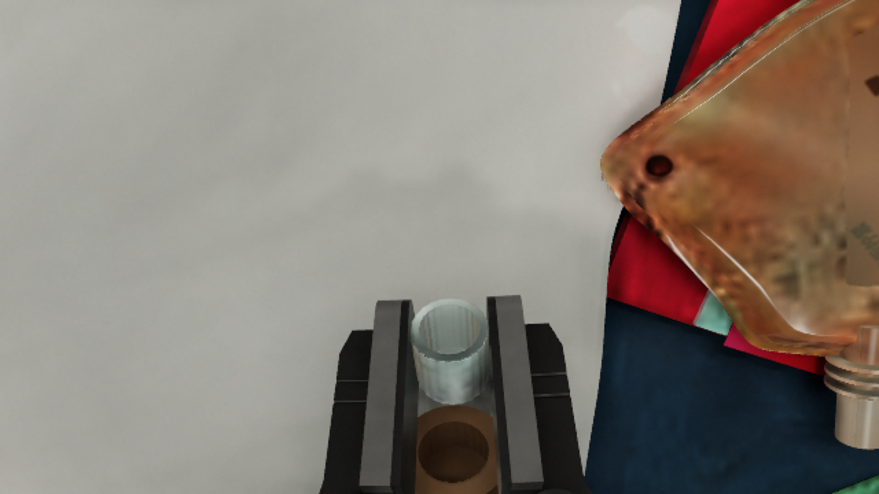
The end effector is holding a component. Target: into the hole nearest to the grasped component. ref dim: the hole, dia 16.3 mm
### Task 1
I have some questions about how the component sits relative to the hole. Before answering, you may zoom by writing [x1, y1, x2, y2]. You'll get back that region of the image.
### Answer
[300, 184, 610, 494]
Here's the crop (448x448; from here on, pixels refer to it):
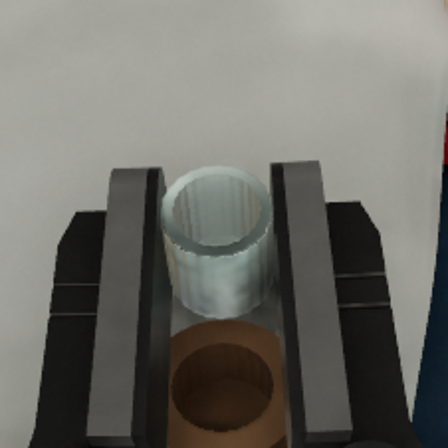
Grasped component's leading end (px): (222, 274)
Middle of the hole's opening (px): (222, 385)
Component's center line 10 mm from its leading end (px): (218, 236)
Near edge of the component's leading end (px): (227, 321)
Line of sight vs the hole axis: 35°
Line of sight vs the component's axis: 32°
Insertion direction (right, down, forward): [0.08, 0.80, 0.59]
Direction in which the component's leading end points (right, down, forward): [0.07, 0.69, 0.72]
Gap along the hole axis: 21 mm
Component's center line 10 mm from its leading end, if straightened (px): (217, 226)
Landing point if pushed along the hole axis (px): (230, 361)
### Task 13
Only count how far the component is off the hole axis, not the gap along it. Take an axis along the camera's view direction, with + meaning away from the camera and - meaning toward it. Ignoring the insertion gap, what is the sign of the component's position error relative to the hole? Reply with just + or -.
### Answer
+
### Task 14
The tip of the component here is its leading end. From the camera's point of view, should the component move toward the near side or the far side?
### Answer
Toward the near side.
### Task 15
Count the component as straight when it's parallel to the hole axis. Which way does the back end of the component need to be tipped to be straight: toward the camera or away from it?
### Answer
The back end needs to be tipped away from the camera.
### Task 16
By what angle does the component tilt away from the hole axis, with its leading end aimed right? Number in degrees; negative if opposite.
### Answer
0
